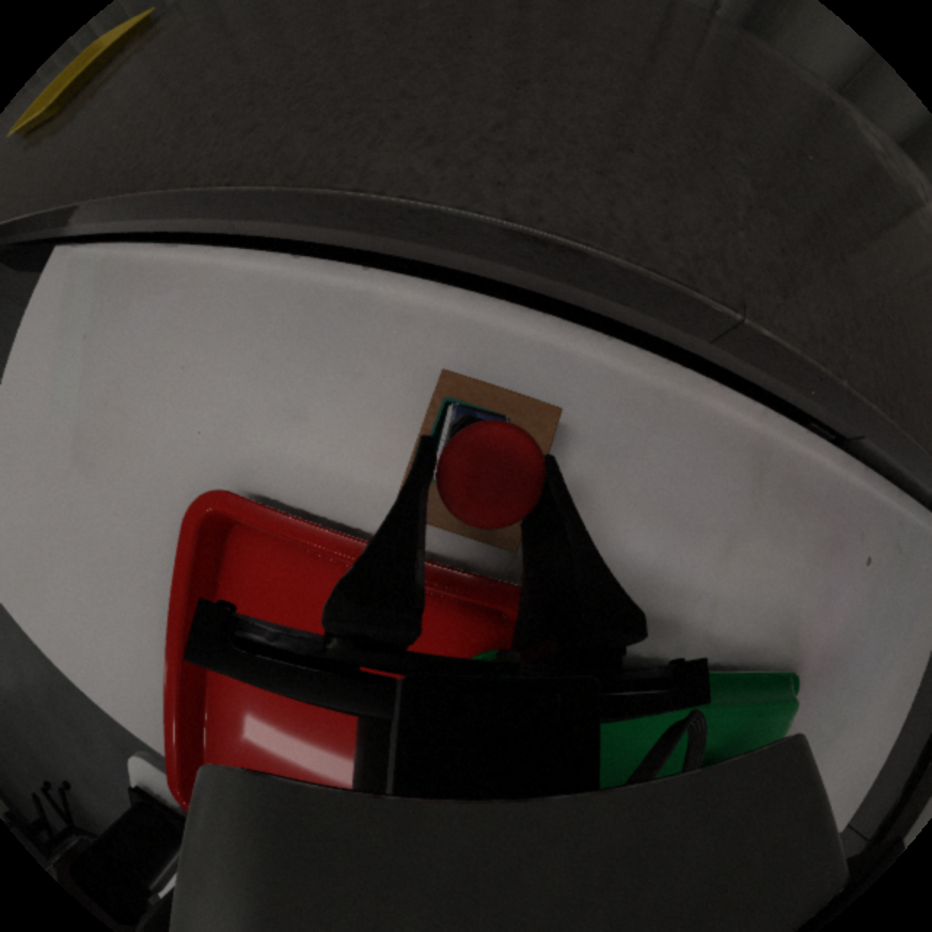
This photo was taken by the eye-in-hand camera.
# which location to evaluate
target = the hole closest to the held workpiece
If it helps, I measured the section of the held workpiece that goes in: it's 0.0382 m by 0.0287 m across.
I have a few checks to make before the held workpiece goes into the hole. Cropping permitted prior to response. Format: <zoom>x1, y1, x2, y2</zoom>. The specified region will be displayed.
<zoom>390, 330, 590, 530</zoom>
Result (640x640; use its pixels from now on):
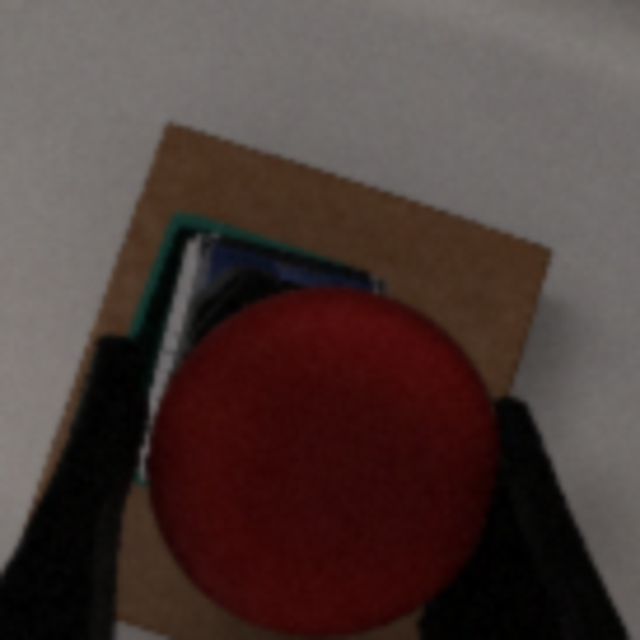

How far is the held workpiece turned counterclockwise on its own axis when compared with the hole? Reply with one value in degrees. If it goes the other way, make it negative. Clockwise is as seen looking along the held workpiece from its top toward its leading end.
5

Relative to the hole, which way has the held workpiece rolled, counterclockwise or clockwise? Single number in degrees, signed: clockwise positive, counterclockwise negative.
-5

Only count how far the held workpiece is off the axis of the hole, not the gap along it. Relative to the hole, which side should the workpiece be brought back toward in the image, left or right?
Left

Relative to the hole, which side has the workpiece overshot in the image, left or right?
Right

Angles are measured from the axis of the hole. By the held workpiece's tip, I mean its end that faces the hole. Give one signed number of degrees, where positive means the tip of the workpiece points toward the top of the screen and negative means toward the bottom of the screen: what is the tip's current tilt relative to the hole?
17

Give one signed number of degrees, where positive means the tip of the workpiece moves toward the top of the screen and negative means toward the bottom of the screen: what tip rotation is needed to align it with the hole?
-17

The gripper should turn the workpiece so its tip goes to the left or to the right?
So the tip goes to the right.
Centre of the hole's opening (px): [227, 367]
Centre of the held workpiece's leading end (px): [249, 363]
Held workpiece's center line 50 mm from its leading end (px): [300, 429]
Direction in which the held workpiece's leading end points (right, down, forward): [-0.12, -0.21, 0.97]
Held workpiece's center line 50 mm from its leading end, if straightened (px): [251, 306]
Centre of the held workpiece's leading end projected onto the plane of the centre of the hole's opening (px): [249, 370]
